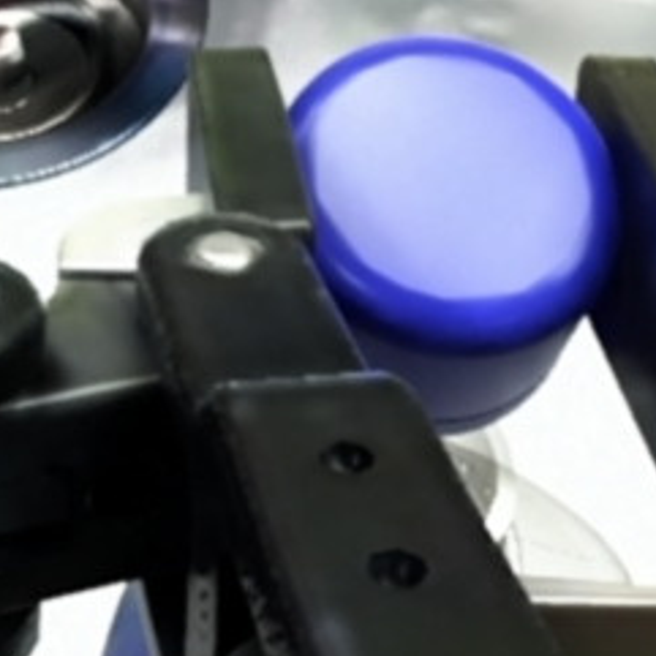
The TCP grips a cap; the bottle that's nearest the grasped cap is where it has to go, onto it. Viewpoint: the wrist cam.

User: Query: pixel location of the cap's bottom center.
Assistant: (409, 283)
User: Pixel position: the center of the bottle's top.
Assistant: (394, 469)
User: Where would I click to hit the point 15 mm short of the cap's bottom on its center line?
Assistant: (436, 210)
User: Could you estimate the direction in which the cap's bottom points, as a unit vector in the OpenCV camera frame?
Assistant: [-0.03, 0.59, 0.81]
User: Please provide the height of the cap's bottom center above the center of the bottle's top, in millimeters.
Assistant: 31.7
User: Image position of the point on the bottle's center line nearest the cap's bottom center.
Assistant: (405, 308)
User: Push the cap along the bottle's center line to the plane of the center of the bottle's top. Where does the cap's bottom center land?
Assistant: (397, 445)
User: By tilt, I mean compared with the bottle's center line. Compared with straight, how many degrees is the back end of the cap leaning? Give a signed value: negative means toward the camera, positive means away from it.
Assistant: -7°
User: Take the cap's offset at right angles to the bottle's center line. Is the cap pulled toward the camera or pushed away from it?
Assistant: pushed
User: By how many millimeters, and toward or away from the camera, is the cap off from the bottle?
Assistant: 2.7 mm away from the camera.
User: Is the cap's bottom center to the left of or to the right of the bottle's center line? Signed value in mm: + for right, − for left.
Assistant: 0.2
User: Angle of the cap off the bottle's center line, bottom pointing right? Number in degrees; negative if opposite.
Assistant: -7
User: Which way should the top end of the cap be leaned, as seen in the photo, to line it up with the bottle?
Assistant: Left
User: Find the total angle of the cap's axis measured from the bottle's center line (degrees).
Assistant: 10
